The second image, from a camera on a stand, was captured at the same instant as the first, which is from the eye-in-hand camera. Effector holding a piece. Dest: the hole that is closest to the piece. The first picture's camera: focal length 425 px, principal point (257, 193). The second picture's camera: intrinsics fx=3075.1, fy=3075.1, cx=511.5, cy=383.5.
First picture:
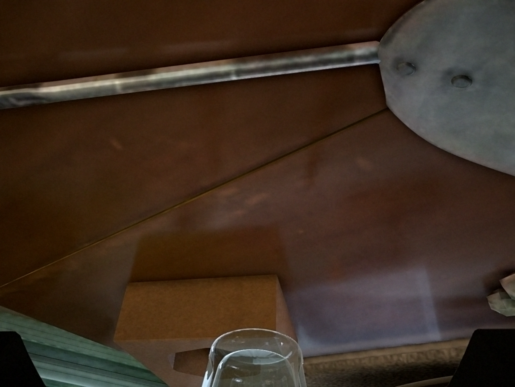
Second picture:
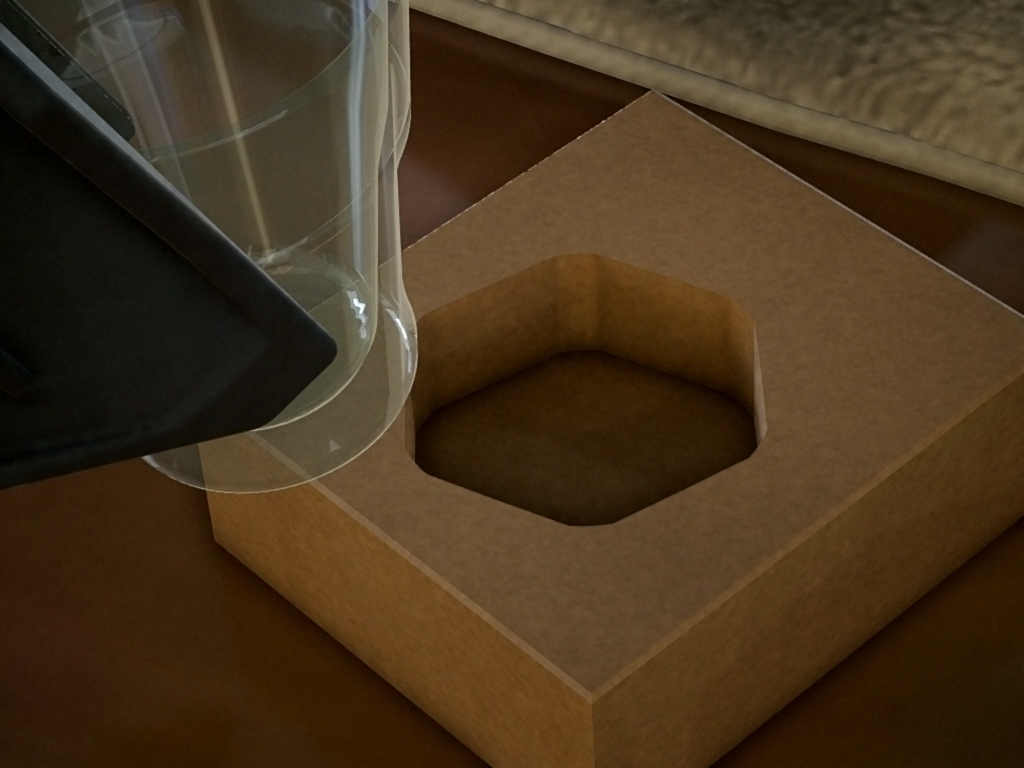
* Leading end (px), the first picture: (256, 348)
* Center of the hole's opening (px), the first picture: (215, 365)
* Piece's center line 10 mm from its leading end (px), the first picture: (255, 373)
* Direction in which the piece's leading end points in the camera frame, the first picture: [0.04, -0.70, 0.71]
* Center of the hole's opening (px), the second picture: (582, 383)
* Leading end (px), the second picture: (268, 383)
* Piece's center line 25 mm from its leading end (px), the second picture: (223, 234)
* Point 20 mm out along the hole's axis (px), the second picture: (576, 257)
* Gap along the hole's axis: 0.23 cm
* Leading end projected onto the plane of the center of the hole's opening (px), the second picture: (270, 397)
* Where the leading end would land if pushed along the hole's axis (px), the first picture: (256, 342)
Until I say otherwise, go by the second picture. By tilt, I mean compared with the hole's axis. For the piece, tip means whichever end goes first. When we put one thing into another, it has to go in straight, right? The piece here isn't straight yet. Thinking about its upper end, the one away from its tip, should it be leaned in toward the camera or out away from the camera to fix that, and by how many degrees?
Out away from the camera, 3 degrees.
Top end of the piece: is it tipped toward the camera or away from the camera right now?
toward
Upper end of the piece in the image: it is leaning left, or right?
left
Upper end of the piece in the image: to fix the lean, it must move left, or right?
right
